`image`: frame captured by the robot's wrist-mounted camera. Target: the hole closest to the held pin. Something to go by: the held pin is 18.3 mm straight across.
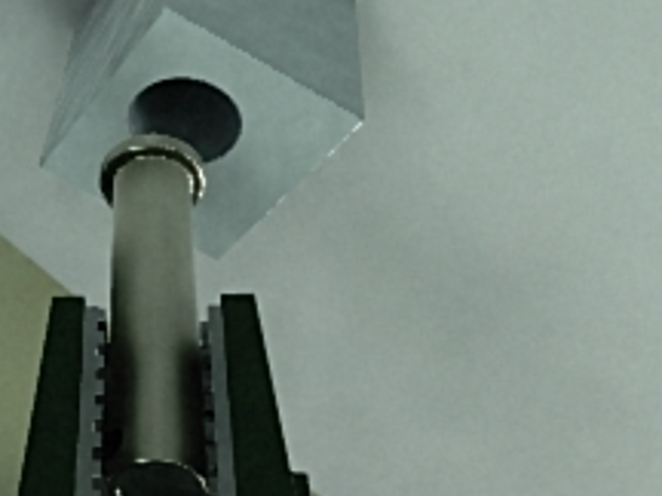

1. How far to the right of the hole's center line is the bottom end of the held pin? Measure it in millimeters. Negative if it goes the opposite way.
-5
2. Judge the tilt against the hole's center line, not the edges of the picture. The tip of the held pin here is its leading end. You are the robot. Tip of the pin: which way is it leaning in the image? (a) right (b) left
b
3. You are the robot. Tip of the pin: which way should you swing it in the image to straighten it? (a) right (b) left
a
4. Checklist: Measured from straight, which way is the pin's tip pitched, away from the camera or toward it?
The tip is pitched 2° away from the camera.
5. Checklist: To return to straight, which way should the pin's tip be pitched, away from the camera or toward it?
The tip should be pitched 2° toward the camera.
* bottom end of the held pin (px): (152, 173)
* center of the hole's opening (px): (184, 123)
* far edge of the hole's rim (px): (178, 165)
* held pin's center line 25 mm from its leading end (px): (153, 275)
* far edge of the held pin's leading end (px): (147, 211)
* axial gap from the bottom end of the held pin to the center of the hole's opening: 17 mm
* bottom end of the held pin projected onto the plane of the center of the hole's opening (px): (161, 111)
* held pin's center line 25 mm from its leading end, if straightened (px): (136, 276)
